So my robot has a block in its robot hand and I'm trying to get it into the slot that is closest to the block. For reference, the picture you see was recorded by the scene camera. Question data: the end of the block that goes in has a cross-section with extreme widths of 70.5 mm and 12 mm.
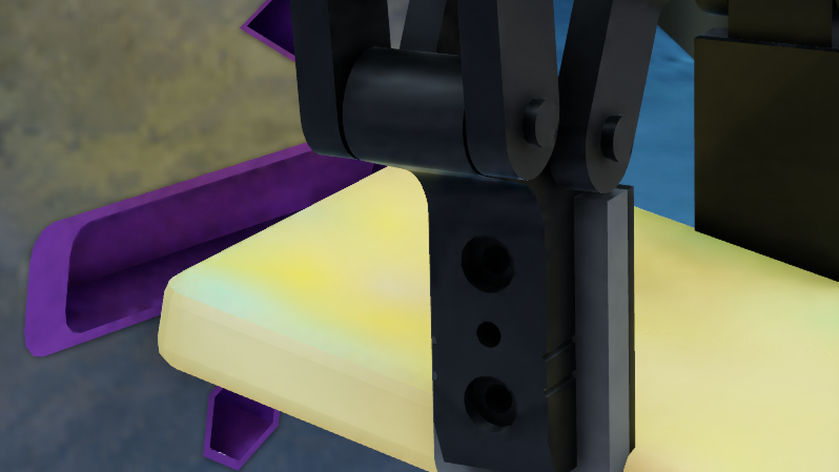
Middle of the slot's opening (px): (264, 217)
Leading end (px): (298, 239)
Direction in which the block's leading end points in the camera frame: [-0.84, -0.33, 0.42]
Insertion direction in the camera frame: [-0.76, -0.31, 0.57]
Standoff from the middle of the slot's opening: 6.3 mm
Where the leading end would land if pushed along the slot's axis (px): (260, 223)
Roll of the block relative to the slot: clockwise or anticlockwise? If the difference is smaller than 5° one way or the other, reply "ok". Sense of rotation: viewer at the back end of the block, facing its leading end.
ok
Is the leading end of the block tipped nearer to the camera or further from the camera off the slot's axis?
Nearer
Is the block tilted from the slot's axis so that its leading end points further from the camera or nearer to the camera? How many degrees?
9° nearer
